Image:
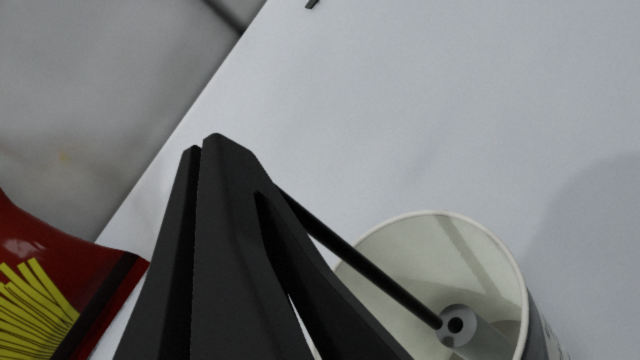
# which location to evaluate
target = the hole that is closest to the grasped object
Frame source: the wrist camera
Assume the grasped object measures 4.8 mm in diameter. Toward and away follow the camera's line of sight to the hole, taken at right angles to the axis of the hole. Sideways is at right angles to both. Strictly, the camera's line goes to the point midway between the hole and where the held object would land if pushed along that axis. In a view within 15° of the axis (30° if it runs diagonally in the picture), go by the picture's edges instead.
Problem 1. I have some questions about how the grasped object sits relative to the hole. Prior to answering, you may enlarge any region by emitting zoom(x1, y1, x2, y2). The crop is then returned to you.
zoom(370, 250, 480, 360)
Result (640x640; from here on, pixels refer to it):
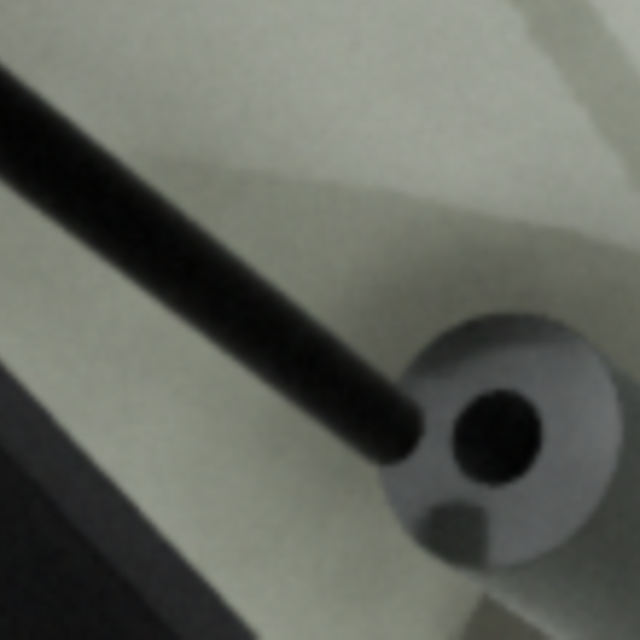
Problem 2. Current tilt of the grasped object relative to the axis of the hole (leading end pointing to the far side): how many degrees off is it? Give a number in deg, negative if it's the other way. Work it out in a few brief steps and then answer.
If it were straight, the grasped object would be seen about 32° from end-on
It's seen about 30° from end-on
Its back end leans 32 - 30 = 2° to the near side, so its leading end points to the far side
=> 2
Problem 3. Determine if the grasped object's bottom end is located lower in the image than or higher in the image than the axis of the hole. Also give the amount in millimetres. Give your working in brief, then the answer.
Leading end at (386, 426), hole at (496, 437)
Gap along the axis ≈ 10.9 mm
Pushed straight in, it lands at (465, 483)
Its miss has a component of 55.0 px toward the bottom of the picture
Scale that way ≈ 16.15 px/mm
Offset = 55.0 / 16.15 = 3.4 mm
=> lower, 3.4 mm
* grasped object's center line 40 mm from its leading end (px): (77, 183)
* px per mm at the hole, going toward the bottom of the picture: 16.1
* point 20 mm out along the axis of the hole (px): (349, 328)
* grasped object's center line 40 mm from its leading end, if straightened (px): (44, 182)
